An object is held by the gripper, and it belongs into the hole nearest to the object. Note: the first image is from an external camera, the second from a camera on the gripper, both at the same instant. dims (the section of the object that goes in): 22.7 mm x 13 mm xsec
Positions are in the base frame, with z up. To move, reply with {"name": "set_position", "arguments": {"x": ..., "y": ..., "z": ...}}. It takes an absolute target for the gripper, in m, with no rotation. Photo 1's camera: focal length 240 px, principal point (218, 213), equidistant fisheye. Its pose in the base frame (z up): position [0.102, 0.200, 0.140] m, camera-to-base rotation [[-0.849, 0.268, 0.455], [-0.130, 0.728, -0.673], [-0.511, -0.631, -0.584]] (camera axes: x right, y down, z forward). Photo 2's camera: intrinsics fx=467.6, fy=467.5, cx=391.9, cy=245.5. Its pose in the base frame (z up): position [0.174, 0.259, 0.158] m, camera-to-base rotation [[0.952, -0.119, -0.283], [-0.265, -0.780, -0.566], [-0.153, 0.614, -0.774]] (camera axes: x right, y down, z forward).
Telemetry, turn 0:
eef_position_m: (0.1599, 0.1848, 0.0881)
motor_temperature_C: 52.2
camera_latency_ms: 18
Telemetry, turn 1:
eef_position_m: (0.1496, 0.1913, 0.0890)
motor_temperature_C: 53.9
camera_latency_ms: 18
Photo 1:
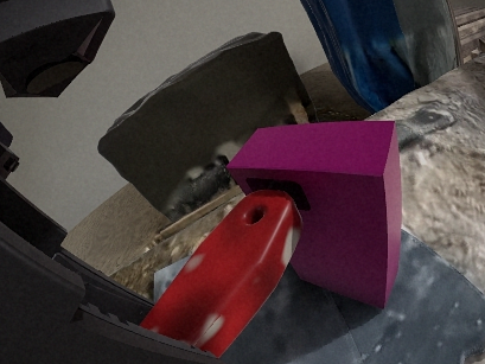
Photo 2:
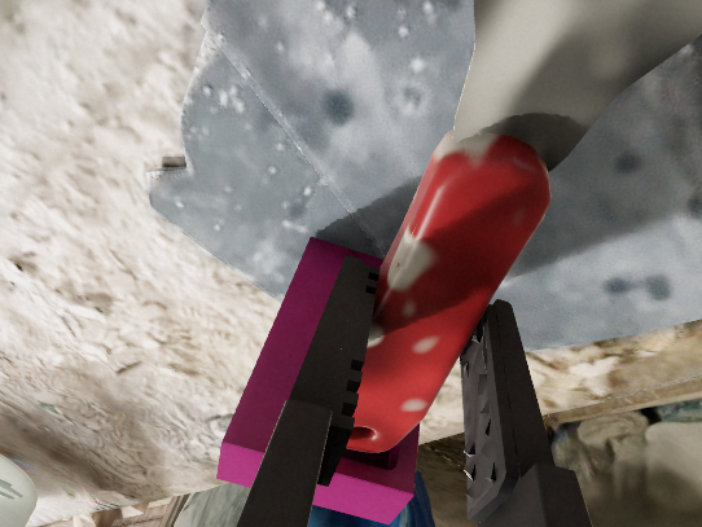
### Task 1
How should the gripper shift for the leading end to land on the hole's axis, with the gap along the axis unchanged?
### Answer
{"name": "set_position", "arguments": {"x": 0.1517, "y": 0.1899, "z": 0.0896}}
